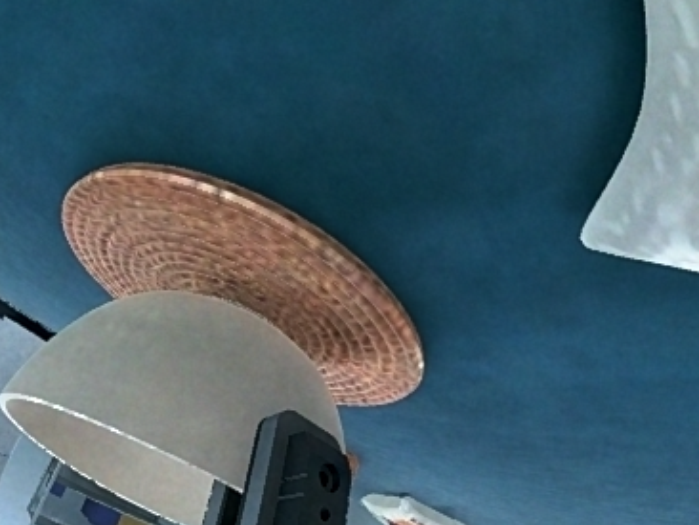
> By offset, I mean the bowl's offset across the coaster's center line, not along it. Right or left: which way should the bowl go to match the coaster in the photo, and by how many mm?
Left, 6 mm

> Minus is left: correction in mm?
-6 mm

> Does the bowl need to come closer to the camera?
No.

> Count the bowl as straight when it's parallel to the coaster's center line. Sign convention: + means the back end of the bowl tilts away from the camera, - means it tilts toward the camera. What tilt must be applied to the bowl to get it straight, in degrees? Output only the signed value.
+12

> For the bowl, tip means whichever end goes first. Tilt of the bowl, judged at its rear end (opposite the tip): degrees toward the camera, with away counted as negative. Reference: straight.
12°

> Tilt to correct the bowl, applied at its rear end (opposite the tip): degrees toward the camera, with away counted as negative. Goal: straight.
-12°
